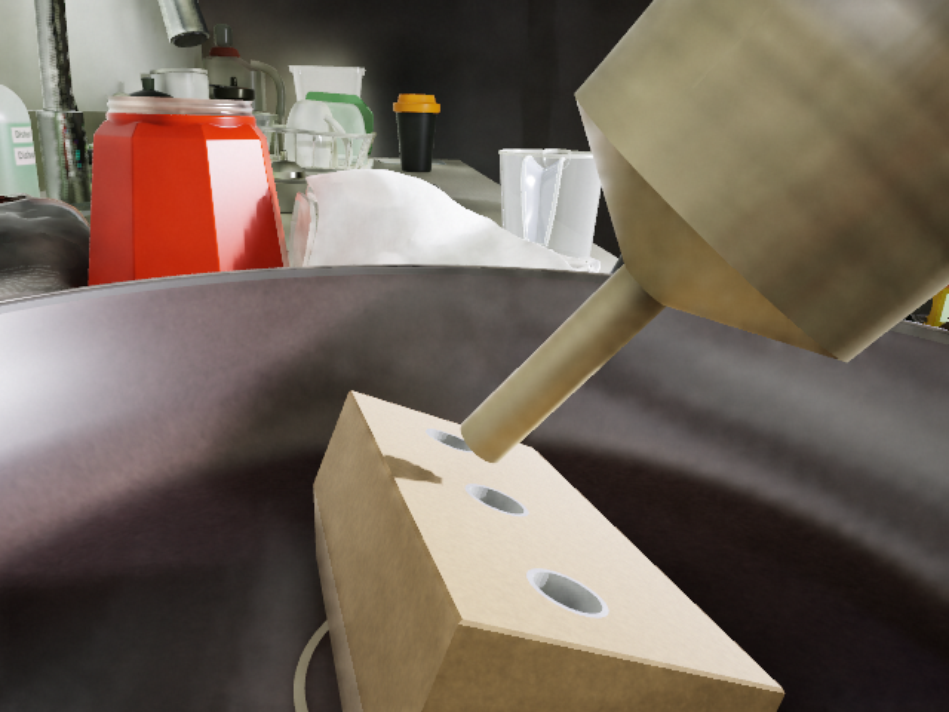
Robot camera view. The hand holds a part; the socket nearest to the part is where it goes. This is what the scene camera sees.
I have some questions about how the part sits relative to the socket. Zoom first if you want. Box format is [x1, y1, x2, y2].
[350, 210, 690, 550]
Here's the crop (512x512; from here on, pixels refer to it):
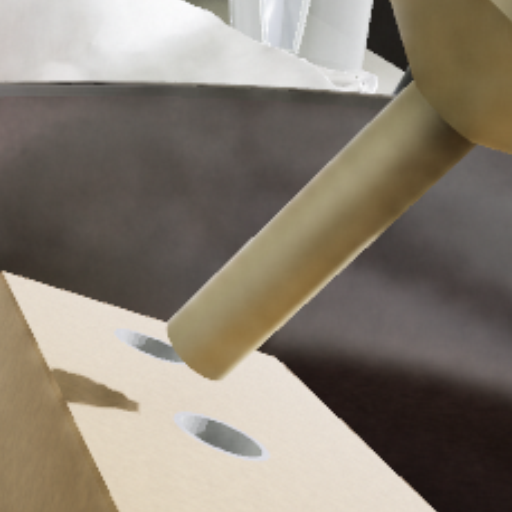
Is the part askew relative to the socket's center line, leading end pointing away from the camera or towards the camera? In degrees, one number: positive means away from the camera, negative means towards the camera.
16.4
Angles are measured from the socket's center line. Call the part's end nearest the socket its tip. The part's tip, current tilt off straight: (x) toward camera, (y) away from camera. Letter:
y
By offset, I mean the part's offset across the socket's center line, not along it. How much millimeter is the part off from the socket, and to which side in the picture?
7 mm to the left
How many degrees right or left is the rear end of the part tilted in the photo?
21.7° right.
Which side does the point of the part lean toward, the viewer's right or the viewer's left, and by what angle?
The viewer's left, 21.7°
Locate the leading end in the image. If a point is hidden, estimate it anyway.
(197, 348)
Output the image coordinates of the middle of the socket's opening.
(221, 435)
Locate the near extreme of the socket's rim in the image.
(217, 448)
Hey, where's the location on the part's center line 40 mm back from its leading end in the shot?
(429, 126)
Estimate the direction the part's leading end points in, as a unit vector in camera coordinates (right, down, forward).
[-0.64, 0.66, 0.39]
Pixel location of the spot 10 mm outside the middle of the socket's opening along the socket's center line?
(251, 363)
